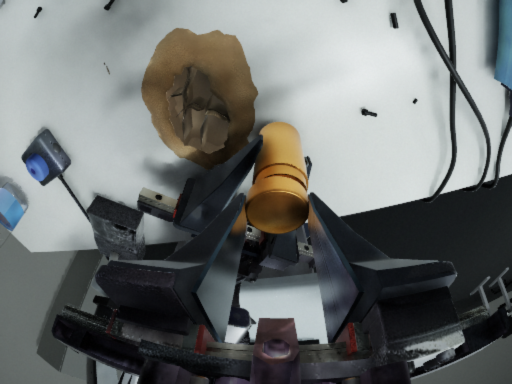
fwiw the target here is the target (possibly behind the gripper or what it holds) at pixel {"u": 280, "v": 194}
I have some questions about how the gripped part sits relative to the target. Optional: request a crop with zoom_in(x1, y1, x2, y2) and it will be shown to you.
zoom_in(220, 120, 330, 230)
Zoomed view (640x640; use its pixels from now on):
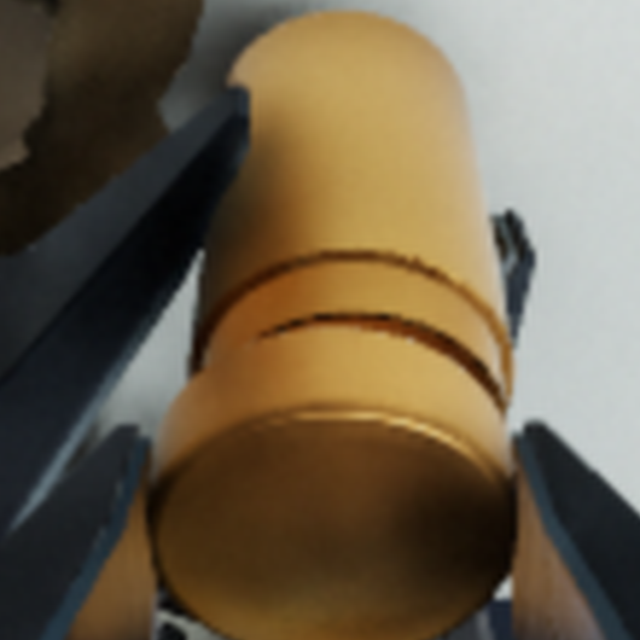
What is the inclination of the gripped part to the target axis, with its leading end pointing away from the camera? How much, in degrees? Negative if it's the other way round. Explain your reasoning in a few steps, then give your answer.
Leading end at (332,469)
10 mm back along its center line: (333,547)
If it were straight, that would be at (332,549)
The difference has a component of 2.4 px towards the camera
At about 7.6 px/mm, that's 2.4 / 7.6 = 0.3 mm
Its tail end leans asin(0.3 / 10) = 2° that way, so its leading end points away from the camera
Answer: 2
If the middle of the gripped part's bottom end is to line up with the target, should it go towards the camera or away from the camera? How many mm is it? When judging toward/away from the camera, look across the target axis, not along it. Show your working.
Leading end at (332,469), target at (352,434)
Gap along the axis ≈ 6.3 mm
Pushed straight on, it lands at (332,423)
Its miss has a component of 11.4 px towards the camera
Scale that way ≈ 7.55 px/mm
Offset = 11.4 / 7.55 = 1.5 mm
Answer: 1.5 mm away
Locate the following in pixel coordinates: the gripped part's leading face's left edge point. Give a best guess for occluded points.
(154,471)
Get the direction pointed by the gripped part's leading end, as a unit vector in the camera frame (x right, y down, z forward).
[0.06, -0.65, 0.75]
